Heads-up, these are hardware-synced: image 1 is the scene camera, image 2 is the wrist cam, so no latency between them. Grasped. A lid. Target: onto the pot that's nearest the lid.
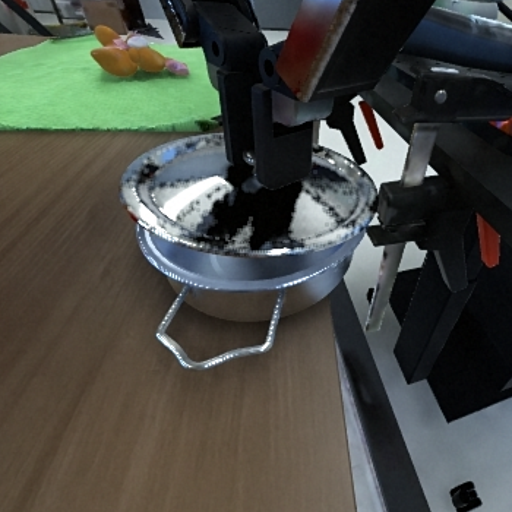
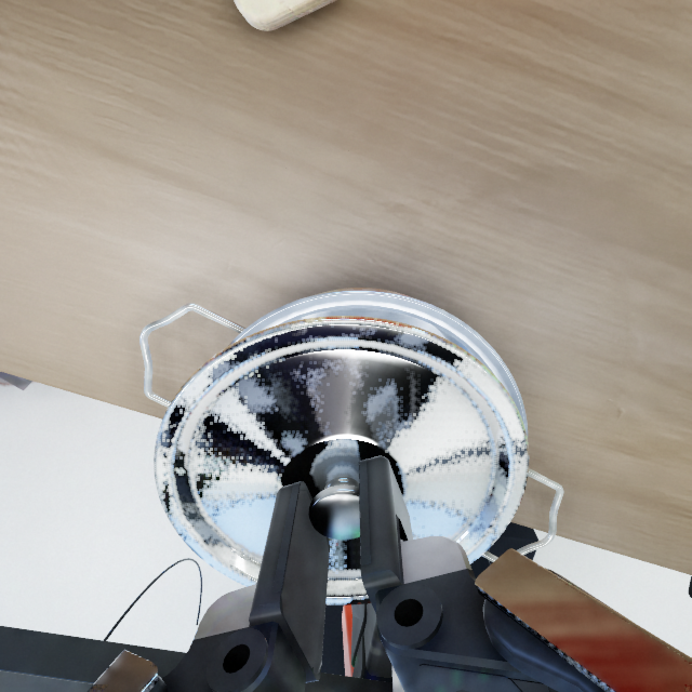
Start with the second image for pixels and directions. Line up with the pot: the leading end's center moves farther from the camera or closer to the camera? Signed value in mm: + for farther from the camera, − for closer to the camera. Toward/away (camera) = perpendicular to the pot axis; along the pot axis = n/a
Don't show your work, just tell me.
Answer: -0.3
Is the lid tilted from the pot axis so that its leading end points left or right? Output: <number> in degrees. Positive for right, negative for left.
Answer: -4
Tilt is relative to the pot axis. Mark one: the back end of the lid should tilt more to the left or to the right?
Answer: left
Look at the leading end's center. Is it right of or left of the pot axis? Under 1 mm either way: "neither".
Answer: Left
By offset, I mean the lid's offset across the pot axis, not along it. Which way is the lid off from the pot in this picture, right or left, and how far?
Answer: Left, 4.1 mm
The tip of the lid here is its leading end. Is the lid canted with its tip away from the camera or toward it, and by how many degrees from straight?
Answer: Tip toward the camera, 7°
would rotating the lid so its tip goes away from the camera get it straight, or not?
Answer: yes
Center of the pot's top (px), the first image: (263, 199)
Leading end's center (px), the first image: (264, 182)
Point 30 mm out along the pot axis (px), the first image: (258, 140)
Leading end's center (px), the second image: (342, 478)
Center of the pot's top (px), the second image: (358, 454)
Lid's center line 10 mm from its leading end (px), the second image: (343, 506)
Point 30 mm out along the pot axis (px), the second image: (356, 524)
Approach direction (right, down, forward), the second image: [0.04, -0.34, 0.94]
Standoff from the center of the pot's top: 12.2 mm
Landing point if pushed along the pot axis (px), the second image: (344, 454)
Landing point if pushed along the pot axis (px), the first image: (265, 204)
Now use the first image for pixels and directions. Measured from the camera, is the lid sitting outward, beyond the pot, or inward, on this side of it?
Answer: Inward
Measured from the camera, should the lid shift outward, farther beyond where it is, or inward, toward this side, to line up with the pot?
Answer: Outward
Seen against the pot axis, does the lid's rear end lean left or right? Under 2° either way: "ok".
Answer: Right
